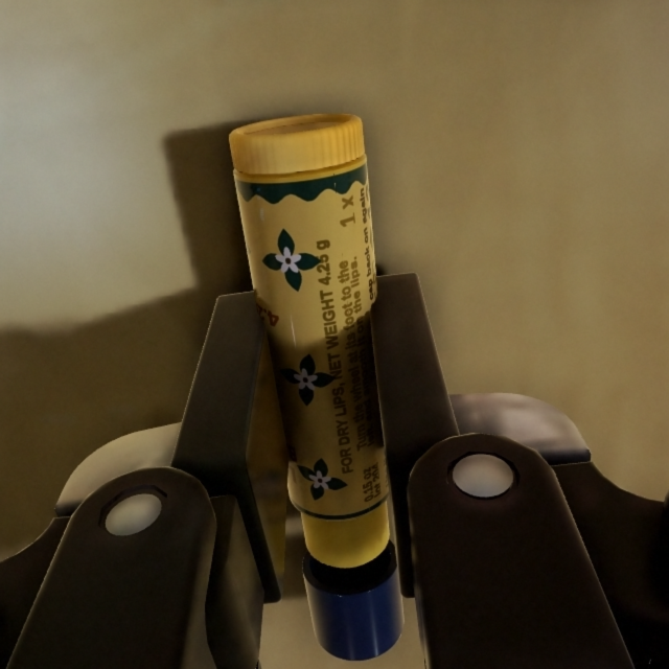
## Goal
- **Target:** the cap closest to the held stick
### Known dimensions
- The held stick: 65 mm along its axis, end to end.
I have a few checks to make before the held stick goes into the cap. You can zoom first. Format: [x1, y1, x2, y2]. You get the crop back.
[210, 299, 580, 669]
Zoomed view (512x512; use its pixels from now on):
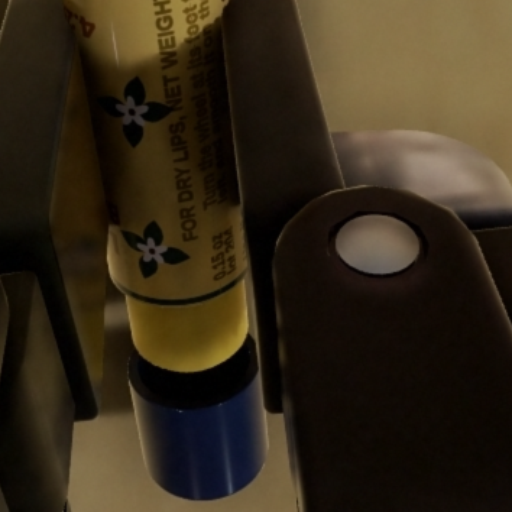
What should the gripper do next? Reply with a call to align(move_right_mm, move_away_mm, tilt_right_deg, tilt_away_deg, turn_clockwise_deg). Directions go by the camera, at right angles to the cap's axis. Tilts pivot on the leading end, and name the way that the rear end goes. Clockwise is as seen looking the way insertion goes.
align(-0.1, 0.5, 0, 4, 0)
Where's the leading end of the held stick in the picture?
[191, 337]
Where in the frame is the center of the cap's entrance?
[193, 359]
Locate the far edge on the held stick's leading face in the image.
[185, 298]
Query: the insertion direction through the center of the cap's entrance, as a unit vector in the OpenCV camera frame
[0.12, 0.92, 0.37]
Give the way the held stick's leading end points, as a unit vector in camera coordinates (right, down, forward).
[0.11, 0.90, 0.43]
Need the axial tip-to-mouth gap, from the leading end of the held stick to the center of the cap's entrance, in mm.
3.7
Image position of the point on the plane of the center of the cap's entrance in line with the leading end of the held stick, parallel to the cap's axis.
[194, 362]
